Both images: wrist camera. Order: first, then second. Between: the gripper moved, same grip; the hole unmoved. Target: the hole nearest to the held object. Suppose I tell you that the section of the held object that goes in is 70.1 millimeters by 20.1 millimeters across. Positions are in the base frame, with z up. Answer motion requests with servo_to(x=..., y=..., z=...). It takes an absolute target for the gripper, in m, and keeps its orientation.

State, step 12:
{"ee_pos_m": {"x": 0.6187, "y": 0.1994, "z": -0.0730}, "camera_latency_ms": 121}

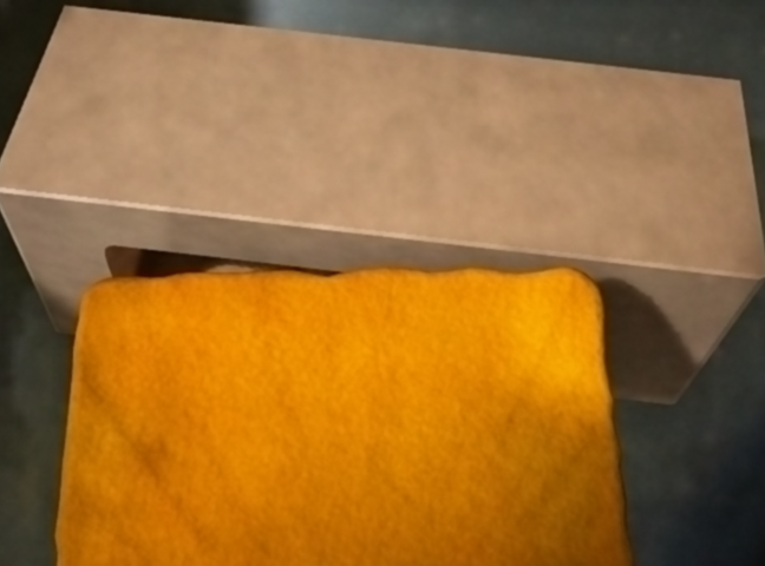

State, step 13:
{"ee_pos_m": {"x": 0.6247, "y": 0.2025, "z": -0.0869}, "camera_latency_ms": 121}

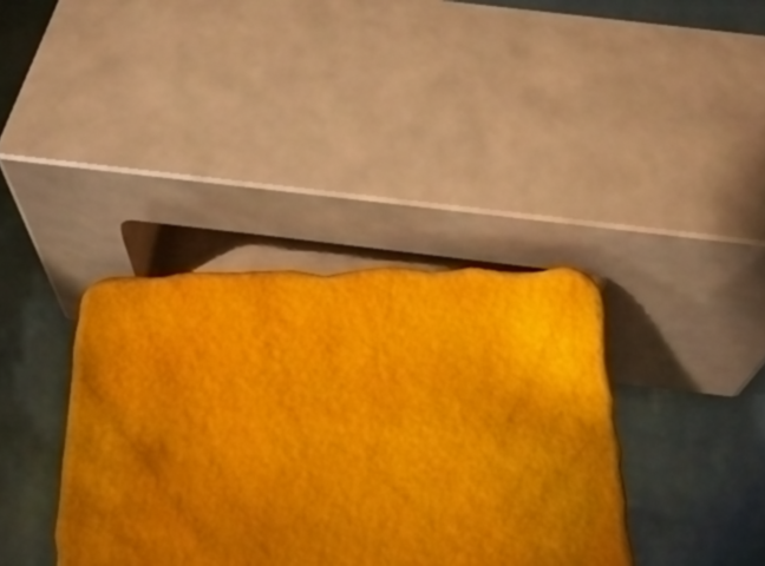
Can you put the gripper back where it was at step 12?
servo_to(x=0.6187, y=0.1994, z=-0.0730)
